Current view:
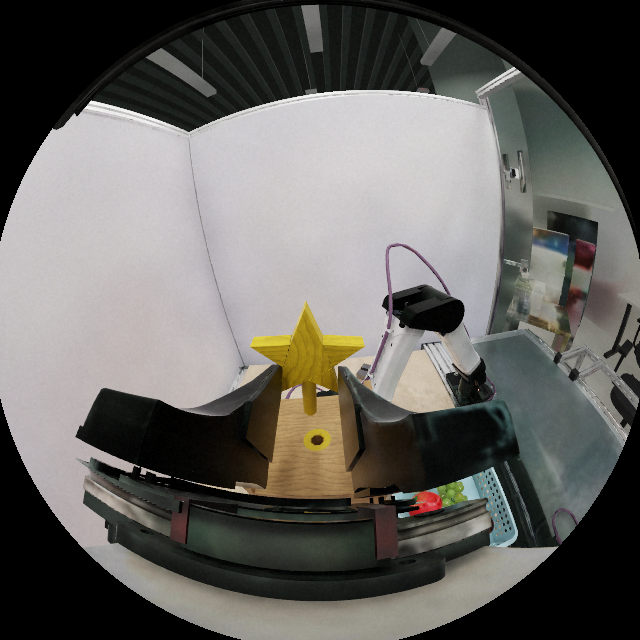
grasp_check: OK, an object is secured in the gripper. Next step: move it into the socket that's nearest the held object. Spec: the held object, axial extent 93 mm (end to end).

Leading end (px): (310, 411)
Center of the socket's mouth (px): (317, 439)
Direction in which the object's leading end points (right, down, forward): [0.01, 0.87, 0.49]
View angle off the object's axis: 37.3°
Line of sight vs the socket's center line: 34.5°
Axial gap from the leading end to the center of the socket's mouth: 33.7 mm
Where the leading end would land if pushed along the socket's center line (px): (316, 435)
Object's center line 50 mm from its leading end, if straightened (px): (297, 362)

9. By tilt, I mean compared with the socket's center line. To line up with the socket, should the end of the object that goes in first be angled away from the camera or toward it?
toward

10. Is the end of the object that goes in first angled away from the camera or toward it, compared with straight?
away

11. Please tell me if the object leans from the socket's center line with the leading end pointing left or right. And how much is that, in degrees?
Left, 6.8°

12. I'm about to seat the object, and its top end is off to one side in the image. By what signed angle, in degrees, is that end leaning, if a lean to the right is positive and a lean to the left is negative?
6.8°

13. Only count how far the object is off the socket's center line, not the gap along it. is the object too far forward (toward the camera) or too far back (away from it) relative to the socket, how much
too far back, 4.4 mm

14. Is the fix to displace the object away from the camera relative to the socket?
No
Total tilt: 8.4°
